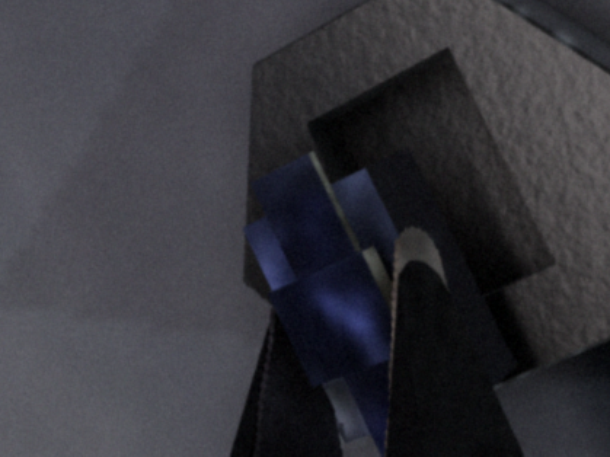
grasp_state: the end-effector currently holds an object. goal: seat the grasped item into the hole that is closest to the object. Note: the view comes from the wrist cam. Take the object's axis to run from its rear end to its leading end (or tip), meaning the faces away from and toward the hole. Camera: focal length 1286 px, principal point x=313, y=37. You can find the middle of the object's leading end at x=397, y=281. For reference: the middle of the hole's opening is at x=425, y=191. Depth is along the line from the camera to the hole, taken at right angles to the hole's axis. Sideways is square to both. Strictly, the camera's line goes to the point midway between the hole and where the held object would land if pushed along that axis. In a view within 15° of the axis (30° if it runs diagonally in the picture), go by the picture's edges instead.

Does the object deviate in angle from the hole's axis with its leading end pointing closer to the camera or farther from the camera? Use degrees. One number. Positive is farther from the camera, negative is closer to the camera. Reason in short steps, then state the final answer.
If it were straight, the object would be seen about 22° from end-on
It's seen about 37° from end-on
Its rear end leans 37 - 22 = 15° farther from the camera, so its leading end points closer to the camera
=> -15

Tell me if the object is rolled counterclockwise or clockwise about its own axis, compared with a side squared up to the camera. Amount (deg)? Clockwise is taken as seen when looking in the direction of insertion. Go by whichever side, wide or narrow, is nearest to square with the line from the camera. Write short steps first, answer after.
Across its leading end, its midline runs from x=346, y=177 to x=449, y=388
Square to the camera, that would run from x=334, y=184 to x=462, y=382
So it's rolled about 9° clockwise
=> 9° clockwise

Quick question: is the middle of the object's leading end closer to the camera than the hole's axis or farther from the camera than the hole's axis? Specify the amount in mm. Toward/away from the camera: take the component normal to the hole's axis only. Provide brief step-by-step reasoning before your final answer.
Leading end at x=397, y=281, hole at x=425, y=191
Gap along the axis ≈ 4.2 mm
Pushed straight in, it lands at x=409, y=276
Its miss has a component of 44.9 px farther from the camera
Scale that way ≈ 8.15 px/mm
Offset = 44.9 / 8.15 = 5.5 mm
=> 5.5 mm farther

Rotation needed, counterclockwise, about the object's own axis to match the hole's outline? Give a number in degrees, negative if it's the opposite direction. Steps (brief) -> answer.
Across its leading end, its midline runs from x=346, y=177 to x=449, y=388
Matched to the hole, that would run from x=343, y=178 to x=452, y=387
So it's rolled about 2° clockwise
=> 2

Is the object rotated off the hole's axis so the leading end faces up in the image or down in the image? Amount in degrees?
6° up

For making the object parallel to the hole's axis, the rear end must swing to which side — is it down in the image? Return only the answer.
No
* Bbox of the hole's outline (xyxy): [306, 46, 555, 334]
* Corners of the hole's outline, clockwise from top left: x=306, y=123, x=448, y=46, x=555, y=264, x=403, y=334
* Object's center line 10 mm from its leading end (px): x=349, y=313
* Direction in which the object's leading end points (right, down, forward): [0.56, -0.18, 0.81]
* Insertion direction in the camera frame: [0.41, 0.02, 0.91]
